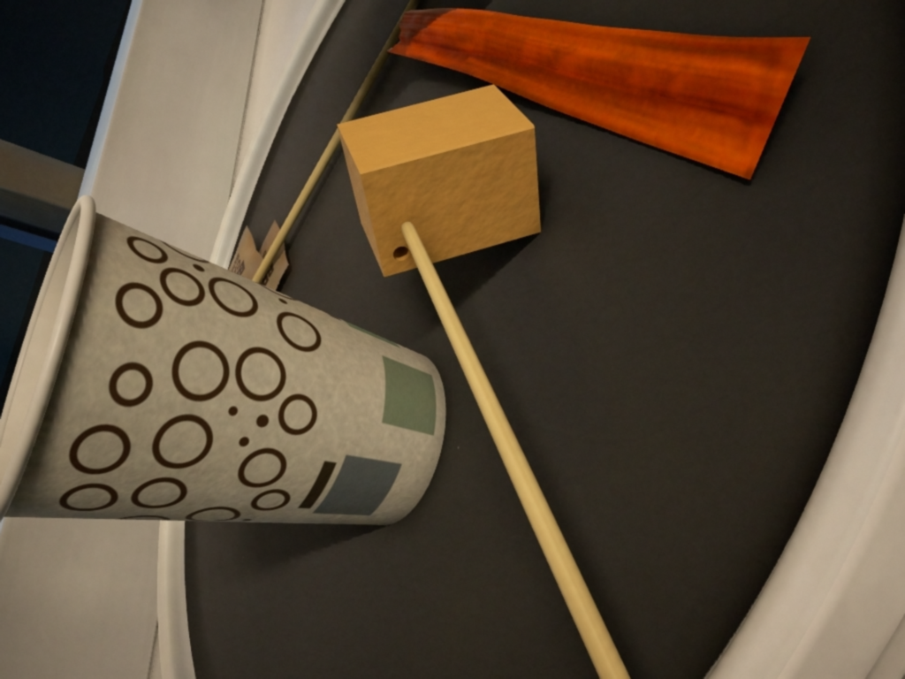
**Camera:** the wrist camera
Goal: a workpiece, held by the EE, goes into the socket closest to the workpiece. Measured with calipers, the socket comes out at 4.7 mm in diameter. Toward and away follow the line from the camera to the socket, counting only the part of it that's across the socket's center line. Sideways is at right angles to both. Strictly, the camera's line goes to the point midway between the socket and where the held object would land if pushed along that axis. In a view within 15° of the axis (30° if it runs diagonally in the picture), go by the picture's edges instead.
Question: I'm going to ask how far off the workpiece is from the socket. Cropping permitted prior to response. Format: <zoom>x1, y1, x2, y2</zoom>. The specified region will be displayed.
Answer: <zoom>350, 170, 470, 290</zoom>
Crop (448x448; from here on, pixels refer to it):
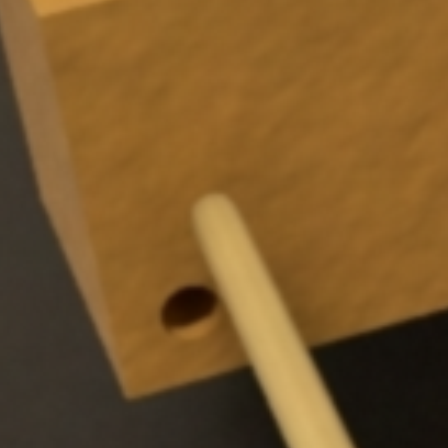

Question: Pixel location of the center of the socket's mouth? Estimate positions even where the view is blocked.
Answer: (191, 312)

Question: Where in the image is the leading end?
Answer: (209, 205)

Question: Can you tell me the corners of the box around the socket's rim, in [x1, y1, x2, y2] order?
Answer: [160, 285, 221, 339]

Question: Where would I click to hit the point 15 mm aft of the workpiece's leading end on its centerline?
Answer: (271, 339)

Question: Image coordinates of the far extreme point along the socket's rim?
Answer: (203, 335)

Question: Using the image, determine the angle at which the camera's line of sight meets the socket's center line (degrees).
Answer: 34°

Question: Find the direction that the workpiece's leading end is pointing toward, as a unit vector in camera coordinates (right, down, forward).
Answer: [-0.33, -0.72, 0.62]

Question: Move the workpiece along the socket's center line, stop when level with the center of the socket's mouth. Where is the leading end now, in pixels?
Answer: (203, 193)

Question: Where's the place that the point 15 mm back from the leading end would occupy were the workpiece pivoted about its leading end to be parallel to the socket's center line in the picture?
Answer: (264, 310)

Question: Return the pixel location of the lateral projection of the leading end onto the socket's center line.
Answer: (197, 324)

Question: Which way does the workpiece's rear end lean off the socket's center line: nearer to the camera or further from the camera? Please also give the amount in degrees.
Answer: Further, 10°

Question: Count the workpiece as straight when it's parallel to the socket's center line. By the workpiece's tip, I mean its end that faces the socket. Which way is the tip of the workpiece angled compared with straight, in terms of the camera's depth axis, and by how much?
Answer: Toward the camera, 10°

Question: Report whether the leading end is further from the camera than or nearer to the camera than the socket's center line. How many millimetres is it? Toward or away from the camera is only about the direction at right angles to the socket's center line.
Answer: Nearer, 8.9 mm

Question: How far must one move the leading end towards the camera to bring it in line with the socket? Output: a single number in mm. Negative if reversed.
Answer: -8.9

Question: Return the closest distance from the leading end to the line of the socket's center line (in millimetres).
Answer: 10.1 mm
